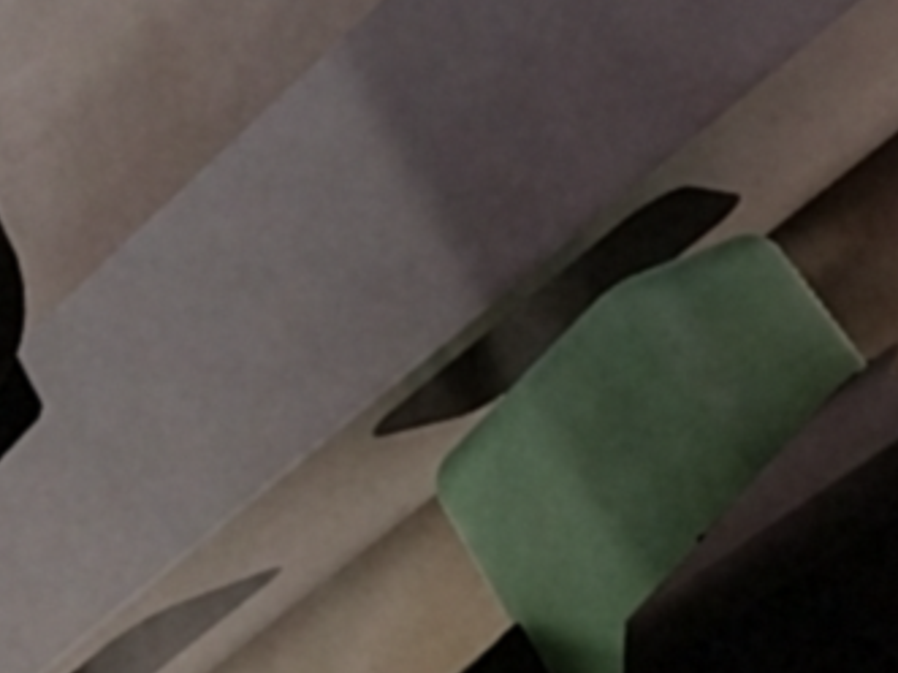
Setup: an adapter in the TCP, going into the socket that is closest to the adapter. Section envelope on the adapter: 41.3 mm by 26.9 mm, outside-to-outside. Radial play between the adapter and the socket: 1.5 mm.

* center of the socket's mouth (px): (563, 313)
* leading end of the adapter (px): (587, 350)
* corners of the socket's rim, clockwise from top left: (349, 444), (669, 182), (754, 196), (483, 411)
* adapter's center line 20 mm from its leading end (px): (699, 519)
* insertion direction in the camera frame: [-0.54, -0.76, 0.35]
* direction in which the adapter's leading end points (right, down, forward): [-0.54, -0.76, 0.36]
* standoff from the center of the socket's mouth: 5.9 mm
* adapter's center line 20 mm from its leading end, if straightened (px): (699, 519)
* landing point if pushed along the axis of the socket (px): (557, 303)

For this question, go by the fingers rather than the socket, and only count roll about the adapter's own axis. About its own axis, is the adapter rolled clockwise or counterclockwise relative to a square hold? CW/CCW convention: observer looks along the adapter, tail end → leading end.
counterclockwise

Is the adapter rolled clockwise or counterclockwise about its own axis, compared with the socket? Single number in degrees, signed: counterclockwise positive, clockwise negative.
24

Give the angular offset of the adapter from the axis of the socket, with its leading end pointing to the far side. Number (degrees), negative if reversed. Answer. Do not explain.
0

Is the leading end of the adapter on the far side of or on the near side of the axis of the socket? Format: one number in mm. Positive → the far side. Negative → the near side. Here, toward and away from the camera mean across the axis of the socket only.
-5.7

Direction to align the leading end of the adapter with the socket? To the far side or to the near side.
far side
